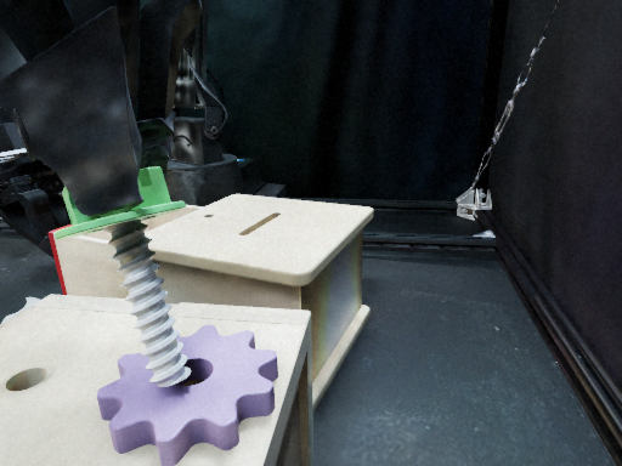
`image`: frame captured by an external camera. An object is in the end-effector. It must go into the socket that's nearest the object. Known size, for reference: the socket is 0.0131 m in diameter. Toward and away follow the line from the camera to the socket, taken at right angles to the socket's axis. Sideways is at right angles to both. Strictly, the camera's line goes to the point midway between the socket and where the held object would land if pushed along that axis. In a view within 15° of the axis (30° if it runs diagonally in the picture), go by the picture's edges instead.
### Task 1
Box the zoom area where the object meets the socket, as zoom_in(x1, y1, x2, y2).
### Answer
zoom_in(50, 206, 310, 466)
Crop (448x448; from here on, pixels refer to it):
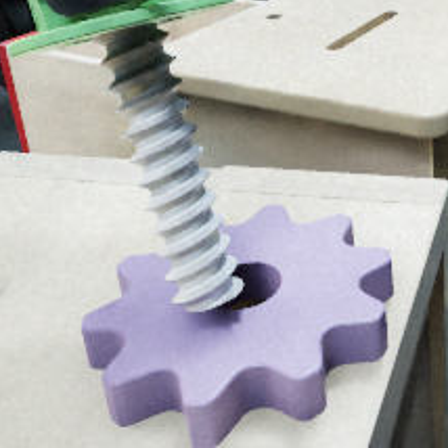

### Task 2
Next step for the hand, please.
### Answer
Swing the object's top 7 deg to the right and 18 deg toward the viewer, pivoting on its bottom. Shift the object 5.4 mm to the right and 6.5 mm away from the viewer. Then push it straight in.
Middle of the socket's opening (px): [244, 284]
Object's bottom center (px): [212, 297]
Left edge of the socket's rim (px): [205, 293]
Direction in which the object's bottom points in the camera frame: [0.25, 0.96, 0.09]
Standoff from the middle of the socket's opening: 3.7 mm
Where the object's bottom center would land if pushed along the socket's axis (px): [215, 315]
